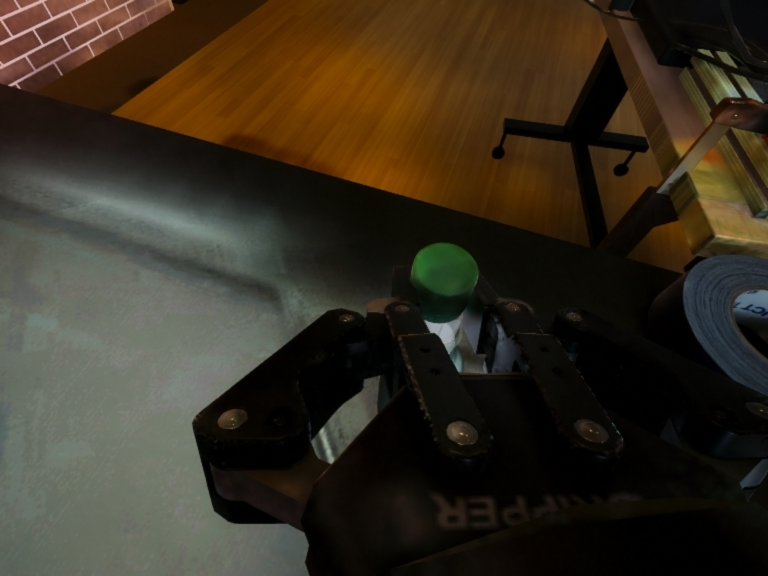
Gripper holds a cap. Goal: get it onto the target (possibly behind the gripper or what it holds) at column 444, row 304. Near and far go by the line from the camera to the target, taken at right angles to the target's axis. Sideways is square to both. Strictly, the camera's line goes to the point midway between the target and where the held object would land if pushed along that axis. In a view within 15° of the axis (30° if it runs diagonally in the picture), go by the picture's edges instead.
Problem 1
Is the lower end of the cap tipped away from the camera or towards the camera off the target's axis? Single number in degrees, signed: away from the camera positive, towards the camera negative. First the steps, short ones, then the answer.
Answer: If it were straight, the cap would be seen about 34° from end-on
It's seen about 32° from end-on
Its upper end leans 34 - 32 = 2° towards the camera, so its lower end points away from the camera
Answer: 2
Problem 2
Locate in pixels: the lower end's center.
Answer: (436, 297)
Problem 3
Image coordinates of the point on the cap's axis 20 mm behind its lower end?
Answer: (444, 271)
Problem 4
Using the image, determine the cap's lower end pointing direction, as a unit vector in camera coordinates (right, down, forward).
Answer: [-0.04, 0.53, 0.85]
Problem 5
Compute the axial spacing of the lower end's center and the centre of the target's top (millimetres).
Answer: 3.1 mm
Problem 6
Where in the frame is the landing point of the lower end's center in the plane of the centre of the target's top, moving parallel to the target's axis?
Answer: (435, 301)
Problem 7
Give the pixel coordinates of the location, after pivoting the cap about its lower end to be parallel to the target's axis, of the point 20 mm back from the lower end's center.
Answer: (445, 270)
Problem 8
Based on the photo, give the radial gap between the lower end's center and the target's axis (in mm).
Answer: 4.0 mm
